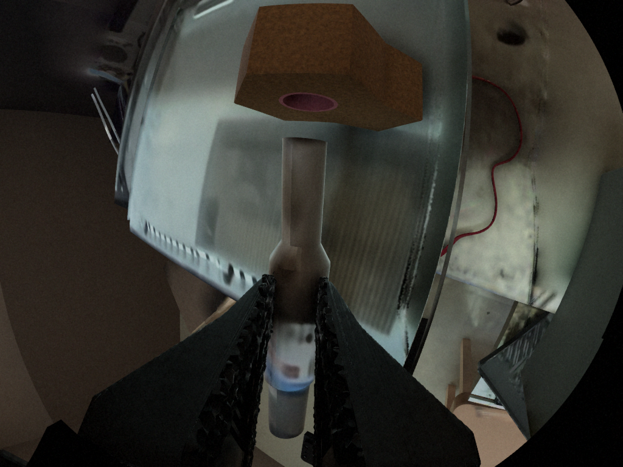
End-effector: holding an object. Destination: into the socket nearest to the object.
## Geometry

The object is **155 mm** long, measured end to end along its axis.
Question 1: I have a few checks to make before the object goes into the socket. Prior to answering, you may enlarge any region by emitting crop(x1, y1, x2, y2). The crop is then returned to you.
crop(180, 70, 430, 320)
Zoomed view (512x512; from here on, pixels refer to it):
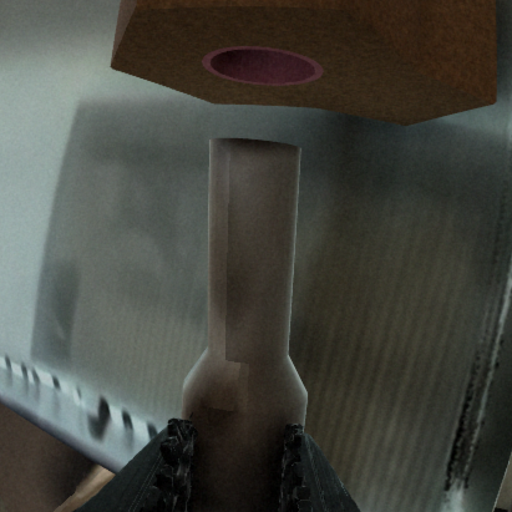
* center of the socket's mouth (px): [262, 67]
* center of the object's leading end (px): [255, 141]
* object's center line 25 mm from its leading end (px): [244, 276]
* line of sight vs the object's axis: 83 degrees
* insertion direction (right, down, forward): [0.08, -0.99, -0.13]
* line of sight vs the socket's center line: 70 degrees
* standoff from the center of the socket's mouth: 15.5 mm
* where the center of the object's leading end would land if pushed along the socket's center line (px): [262, 63]
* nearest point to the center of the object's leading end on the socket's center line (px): [255, 144]

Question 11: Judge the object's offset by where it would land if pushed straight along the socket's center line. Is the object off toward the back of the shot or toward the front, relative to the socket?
Toward the front

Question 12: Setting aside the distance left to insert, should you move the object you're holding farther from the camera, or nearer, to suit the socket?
Farther

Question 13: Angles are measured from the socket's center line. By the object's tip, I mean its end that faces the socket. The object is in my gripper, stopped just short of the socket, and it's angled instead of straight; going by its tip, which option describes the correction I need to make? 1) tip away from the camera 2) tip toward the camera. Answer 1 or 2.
1

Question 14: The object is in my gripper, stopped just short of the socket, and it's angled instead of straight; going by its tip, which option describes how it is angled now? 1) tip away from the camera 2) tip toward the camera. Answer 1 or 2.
2
